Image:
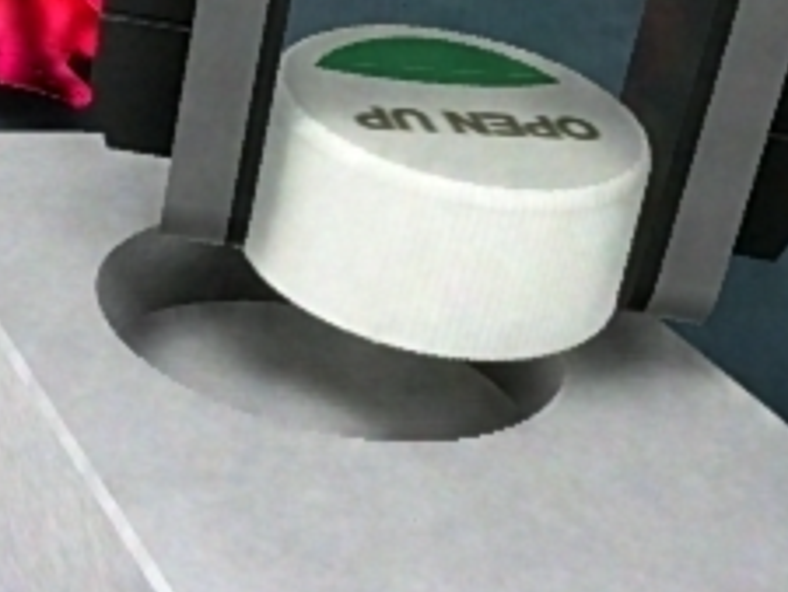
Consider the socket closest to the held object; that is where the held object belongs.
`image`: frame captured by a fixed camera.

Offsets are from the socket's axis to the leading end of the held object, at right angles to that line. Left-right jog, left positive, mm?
6.2 mm

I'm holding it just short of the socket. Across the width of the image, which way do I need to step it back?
To the left.

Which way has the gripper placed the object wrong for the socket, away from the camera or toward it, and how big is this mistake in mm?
Away from the camera, 8.5 mm.

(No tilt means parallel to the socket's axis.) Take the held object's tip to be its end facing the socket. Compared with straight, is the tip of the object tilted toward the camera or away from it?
The tip is tilted 4.3° away from the camera.

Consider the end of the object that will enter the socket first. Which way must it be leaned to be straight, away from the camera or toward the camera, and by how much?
Toward the camera, 4.3°

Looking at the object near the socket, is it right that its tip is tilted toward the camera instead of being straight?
No
